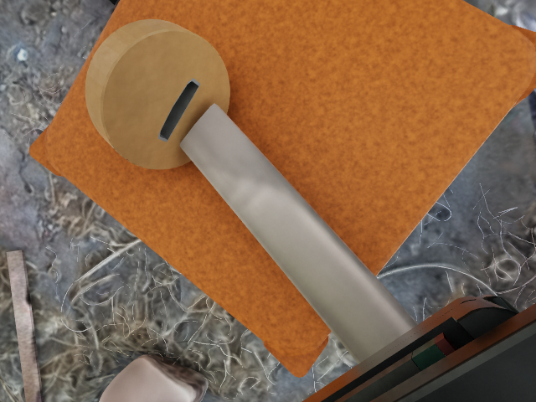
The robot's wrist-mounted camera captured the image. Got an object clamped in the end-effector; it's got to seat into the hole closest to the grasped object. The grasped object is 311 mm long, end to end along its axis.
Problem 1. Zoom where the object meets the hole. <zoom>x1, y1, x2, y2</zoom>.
<zoom>130, 80, 390, 340</zoom>
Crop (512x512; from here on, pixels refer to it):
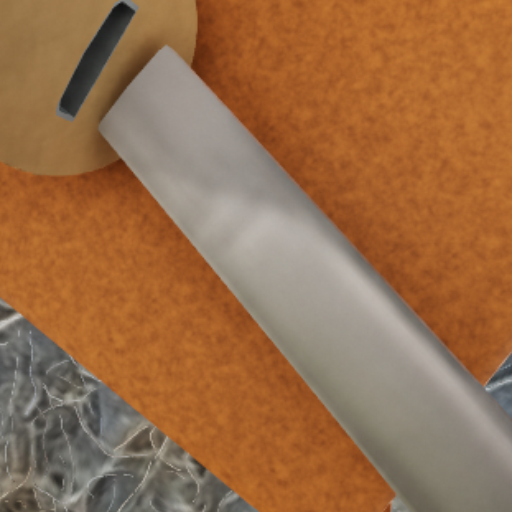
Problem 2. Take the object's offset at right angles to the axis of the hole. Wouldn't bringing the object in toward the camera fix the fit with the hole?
Yes
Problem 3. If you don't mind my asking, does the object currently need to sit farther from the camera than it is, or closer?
closer
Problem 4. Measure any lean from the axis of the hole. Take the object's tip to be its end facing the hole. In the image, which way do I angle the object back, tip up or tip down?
Tip down
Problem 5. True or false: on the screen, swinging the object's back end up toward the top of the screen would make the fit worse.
False
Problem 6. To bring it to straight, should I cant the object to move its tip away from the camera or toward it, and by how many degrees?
Tip away from the camera, 10.0°
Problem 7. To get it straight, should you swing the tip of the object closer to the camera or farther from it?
farther
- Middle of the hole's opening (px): (94, 59)
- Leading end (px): (133, 89)
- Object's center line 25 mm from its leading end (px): (192, 158)
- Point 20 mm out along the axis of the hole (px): (146, 97)
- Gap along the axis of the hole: 4 mm
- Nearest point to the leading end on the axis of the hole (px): (104, 66)
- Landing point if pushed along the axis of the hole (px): (124, 82)
